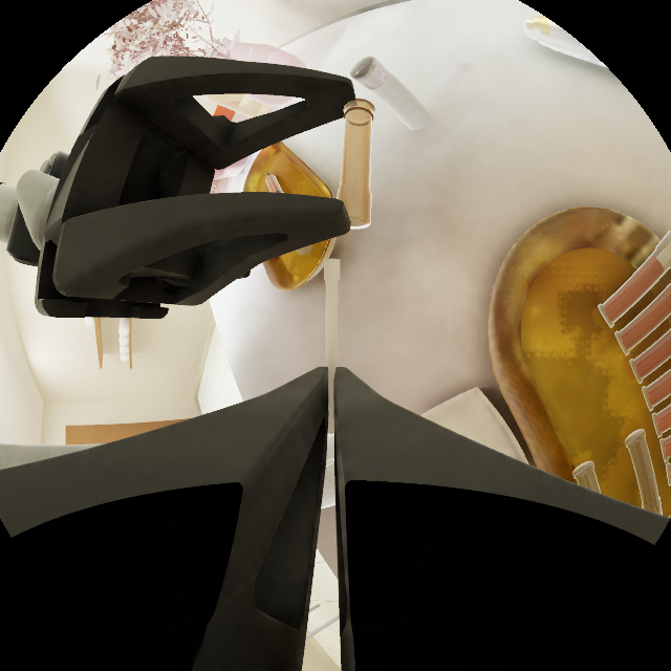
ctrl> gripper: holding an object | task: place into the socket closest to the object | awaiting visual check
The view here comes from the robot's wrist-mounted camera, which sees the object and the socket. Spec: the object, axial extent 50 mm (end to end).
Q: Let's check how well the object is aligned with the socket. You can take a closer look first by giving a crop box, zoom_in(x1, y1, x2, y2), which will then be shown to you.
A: zoom_in(200, 180, 400, 380)
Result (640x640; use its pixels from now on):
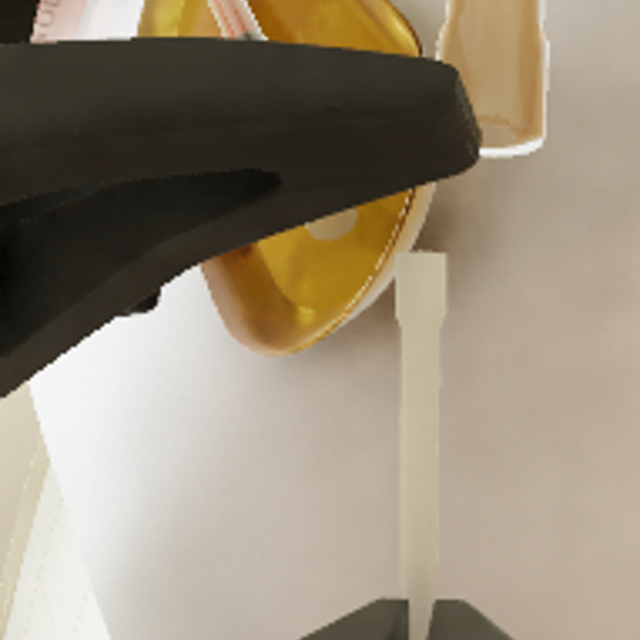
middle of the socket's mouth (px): (487, 134)
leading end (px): (421, 251)
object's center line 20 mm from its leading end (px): (419, 498)
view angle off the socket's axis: 70°
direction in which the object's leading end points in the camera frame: [0.01, -0.97, -0.25]
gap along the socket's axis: 0.99 cm
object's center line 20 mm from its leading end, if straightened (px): (414, 505)
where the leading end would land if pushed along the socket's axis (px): (424, 133)
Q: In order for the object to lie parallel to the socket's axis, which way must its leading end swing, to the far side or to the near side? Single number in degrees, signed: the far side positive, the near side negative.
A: 10
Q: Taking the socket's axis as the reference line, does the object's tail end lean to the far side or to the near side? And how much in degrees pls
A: far side, 10°
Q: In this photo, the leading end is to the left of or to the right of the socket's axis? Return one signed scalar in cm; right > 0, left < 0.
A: -0.50
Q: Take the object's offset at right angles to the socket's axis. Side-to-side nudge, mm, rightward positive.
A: 5.0 mm
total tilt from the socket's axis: 10°
